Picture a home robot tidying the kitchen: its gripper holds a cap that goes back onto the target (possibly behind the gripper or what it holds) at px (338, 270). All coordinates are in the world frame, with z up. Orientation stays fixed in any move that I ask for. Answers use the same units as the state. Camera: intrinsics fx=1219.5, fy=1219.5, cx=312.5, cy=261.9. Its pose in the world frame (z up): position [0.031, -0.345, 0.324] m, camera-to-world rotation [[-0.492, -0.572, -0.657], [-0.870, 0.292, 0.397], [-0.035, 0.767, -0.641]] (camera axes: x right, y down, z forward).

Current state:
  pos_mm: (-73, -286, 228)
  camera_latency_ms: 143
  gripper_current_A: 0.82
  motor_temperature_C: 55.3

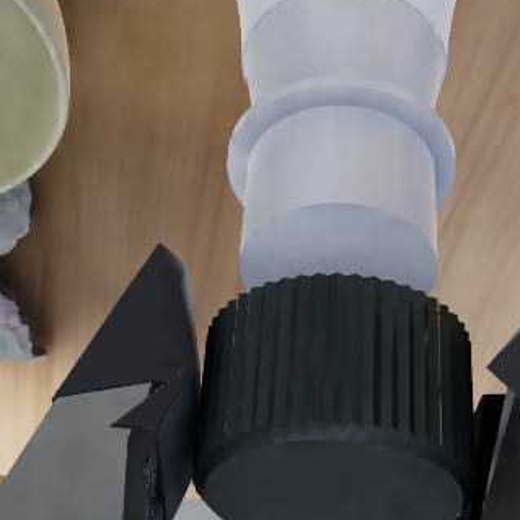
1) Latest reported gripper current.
0.82 A
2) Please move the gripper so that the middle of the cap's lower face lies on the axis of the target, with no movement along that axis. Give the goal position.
(-77, -283, 228)
